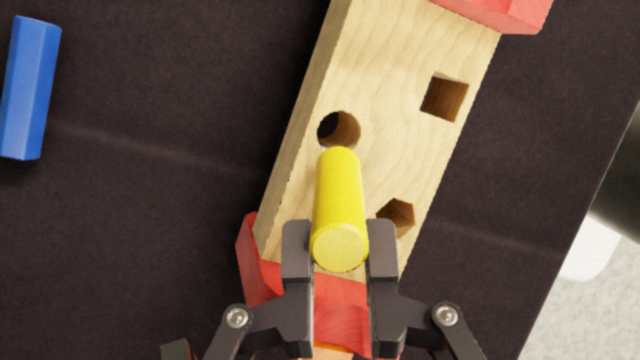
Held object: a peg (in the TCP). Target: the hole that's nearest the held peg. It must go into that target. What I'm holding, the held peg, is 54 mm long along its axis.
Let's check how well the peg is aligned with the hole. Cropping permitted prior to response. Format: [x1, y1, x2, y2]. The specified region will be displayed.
[230, 70, 440, 280]
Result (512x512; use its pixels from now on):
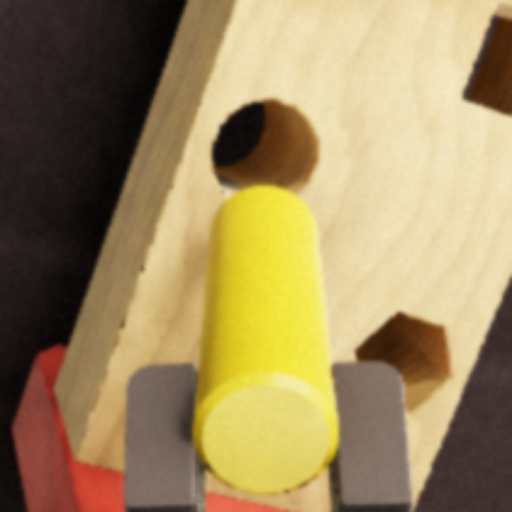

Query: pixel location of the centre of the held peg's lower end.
(263, 233)

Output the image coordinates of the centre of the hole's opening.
(265, 155)

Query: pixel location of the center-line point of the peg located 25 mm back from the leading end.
(264, 313)

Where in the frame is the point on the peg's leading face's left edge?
(210, 230)

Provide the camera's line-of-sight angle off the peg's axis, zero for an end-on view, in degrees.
24.1

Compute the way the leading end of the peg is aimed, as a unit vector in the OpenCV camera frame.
[0.03, -0.43, 0.90]

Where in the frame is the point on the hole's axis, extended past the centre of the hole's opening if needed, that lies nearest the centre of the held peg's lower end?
(277, 164)

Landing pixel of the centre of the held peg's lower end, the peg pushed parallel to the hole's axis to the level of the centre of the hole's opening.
(252, 222)

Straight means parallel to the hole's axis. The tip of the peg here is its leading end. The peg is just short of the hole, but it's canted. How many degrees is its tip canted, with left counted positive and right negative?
-14.7°

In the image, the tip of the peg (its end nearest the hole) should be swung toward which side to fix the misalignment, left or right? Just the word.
left

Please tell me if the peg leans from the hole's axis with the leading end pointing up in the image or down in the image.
Up

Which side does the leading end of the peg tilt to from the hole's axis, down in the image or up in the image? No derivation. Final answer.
Up

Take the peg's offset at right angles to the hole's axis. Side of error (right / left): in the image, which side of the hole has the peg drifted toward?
Left

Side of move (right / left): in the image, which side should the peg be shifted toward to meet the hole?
Right

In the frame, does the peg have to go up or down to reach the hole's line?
It has to go up in the frame.
